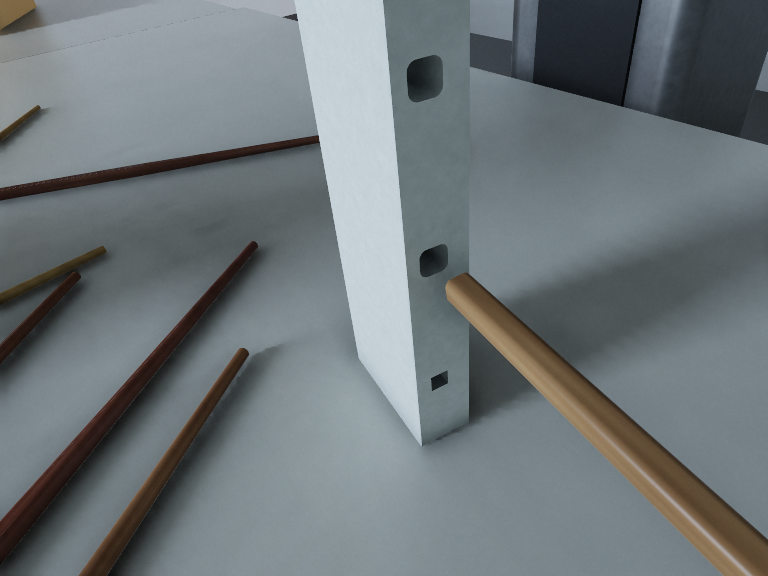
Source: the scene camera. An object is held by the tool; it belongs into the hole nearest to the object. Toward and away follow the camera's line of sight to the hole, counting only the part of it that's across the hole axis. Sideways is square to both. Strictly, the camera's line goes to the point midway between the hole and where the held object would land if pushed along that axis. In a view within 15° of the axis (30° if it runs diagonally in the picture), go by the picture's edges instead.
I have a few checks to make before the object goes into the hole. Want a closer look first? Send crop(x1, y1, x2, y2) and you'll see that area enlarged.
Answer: crop(380, 200, 540, 360)
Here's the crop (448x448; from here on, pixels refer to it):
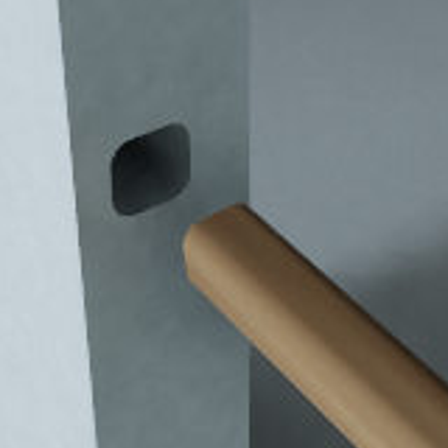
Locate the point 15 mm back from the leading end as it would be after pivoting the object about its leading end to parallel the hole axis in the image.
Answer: (324, 339)
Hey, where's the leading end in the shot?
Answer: (214, 239)
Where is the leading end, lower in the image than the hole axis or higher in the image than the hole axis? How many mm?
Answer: Lower, 0.7 mm
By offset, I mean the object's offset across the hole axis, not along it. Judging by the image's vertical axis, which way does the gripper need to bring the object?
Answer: Up
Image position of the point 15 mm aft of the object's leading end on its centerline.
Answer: (322, 341)
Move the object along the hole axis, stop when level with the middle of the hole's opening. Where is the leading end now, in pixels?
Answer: (168, 197)
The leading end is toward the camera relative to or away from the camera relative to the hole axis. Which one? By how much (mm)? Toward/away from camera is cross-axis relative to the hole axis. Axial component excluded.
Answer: Away, 3.9 mm
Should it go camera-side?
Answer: Yes.
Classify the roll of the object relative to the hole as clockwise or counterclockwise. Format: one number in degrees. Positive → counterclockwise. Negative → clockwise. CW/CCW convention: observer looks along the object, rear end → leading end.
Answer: 6
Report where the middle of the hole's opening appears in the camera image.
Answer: (151, 170)
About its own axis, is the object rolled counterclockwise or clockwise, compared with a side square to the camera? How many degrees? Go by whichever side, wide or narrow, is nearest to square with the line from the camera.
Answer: Clockwise, 28°
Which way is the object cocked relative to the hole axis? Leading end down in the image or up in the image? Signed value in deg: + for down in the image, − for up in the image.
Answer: -1
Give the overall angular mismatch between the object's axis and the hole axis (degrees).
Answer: 1°
